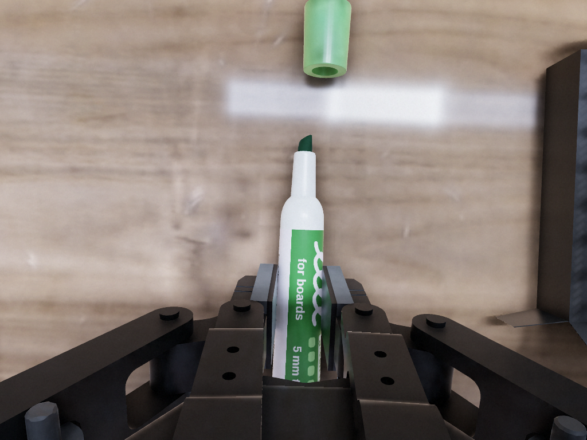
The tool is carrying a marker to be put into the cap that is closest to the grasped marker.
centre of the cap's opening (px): (324, 71)
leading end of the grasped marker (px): (307, 134)
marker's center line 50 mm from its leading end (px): (302, 269)
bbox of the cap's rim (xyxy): [311, 66, 337, 75]
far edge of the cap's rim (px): (324, 75)
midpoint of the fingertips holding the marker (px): (299, 296)
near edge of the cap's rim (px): (325, 66)
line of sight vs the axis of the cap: 72°
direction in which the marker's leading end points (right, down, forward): [0.04, -1.00, 0.01]
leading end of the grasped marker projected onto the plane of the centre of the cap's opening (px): (310, 73)
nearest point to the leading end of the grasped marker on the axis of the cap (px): (321, 134)
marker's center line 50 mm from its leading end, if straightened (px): (301, 269)
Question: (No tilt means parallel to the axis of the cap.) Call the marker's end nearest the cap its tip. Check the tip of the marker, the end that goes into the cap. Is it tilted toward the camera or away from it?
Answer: Away from it
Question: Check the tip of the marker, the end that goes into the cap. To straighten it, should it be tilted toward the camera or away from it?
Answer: Toward the camera
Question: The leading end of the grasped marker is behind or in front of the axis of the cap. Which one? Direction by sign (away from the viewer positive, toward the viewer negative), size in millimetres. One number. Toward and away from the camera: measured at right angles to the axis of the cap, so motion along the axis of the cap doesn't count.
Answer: 2.6
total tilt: 2°
